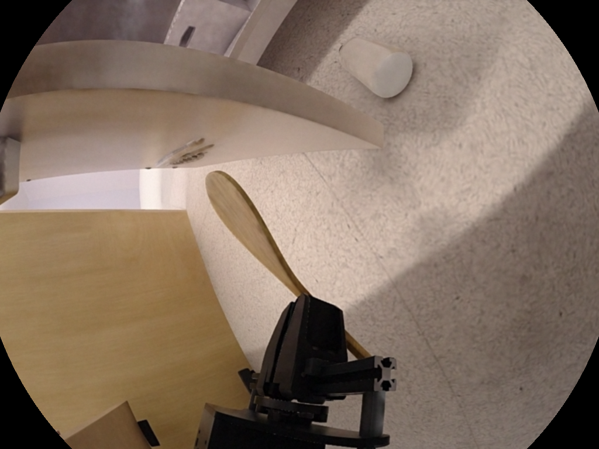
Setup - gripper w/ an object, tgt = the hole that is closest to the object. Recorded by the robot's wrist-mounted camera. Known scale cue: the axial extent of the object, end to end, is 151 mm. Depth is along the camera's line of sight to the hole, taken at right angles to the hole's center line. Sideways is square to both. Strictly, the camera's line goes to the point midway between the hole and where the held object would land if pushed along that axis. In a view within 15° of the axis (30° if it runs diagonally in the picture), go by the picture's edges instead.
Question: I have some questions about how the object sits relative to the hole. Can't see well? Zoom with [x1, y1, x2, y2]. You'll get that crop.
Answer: [0, 0, 370, 370]
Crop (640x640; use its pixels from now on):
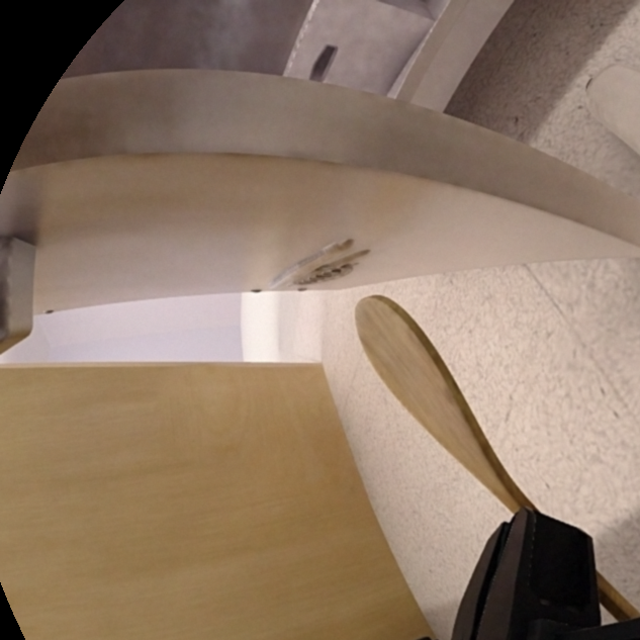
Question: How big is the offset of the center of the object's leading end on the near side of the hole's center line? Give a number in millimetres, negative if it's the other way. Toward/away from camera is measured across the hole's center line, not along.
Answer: -13.1
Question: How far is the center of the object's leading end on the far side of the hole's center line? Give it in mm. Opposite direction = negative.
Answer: 13.1
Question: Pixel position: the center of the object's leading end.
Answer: (361, 305)
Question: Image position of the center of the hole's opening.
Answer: (320, 68)
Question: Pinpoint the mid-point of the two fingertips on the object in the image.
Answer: (534, 529)
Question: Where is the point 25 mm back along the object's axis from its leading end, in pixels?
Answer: (401, 357)
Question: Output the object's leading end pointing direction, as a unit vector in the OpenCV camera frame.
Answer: [-0.65, -0.75, 0.11]
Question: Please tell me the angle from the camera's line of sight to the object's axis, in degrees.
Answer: 59
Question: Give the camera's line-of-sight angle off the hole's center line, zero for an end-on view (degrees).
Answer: 27
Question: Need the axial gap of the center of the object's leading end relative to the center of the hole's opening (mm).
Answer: 147.8
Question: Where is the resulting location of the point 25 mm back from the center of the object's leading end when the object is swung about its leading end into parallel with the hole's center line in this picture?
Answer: (374, 372)
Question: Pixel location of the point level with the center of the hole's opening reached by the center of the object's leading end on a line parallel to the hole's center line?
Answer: (339, 85)
